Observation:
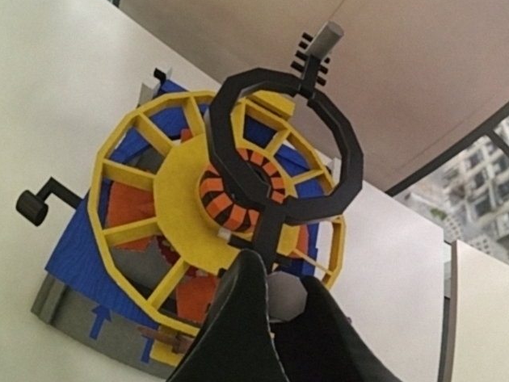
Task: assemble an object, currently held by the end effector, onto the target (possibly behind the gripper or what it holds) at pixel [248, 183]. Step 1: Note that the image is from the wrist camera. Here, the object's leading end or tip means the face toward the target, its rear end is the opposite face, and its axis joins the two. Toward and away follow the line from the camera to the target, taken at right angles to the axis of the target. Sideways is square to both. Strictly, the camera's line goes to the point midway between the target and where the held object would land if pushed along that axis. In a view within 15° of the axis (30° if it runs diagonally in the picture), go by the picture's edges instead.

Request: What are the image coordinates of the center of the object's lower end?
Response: [287, 143]

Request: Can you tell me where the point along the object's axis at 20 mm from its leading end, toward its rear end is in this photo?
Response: [308, 121]

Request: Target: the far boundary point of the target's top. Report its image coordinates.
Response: [270, 160]

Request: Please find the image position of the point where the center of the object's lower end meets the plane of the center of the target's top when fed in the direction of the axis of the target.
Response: [237, 196]

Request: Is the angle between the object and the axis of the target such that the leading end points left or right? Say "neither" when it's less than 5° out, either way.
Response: neither

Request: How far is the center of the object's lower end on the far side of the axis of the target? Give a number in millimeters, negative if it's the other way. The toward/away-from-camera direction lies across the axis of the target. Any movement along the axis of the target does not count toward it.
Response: -14.4

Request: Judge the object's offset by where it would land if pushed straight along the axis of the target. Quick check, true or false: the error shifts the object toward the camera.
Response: True
